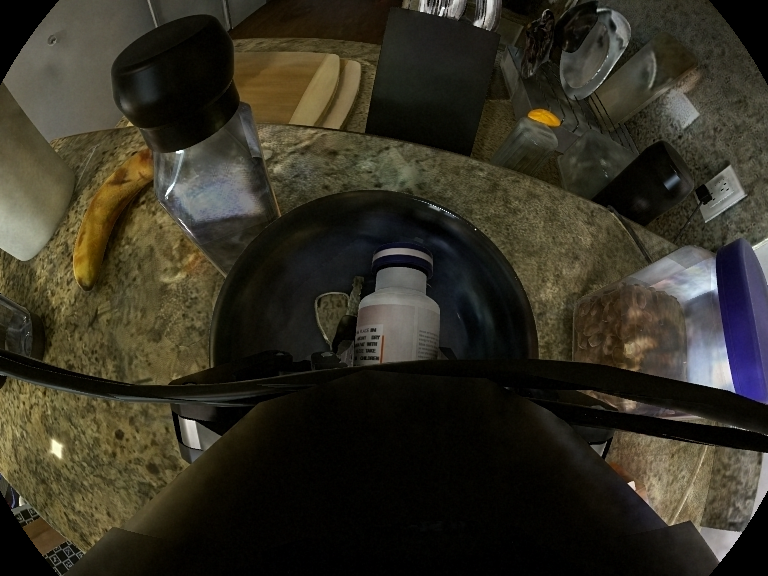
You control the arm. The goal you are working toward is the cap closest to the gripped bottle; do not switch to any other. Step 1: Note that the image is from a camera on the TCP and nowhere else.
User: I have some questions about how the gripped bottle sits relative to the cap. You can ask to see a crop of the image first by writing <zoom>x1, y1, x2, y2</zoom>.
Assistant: <zoom>330, 250, 470, 390</zoom>
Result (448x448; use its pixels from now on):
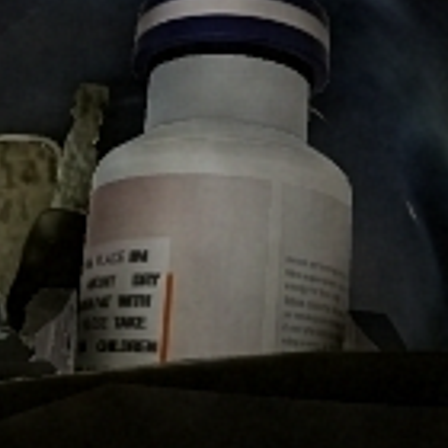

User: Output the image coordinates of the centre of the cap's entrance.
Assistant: (230, 76)

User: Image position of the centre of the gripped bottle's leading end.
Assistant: (228, 85)

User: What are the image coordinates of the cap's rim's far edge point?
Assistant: (228, 106)

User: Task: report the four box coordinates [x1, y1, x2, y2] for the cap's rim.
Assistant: [143, 40, 317, 107]

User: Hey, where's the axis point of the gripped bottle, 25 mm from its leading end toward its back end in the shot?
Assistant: (220, 208)

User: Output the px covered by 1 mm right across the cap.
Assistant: 5.0

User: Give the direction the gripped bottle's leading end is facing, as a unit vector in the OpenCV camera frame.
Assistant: [0.08, -0.94, 0.32]

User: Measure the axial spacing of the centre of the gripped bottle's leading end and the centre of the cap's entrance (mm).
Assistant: 2.6

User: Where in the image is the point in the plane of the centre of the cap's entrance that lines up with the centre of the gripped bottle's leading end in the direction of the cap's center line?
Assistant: (229, 73)

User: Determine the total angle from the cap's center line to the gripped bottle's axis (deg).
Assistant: 0
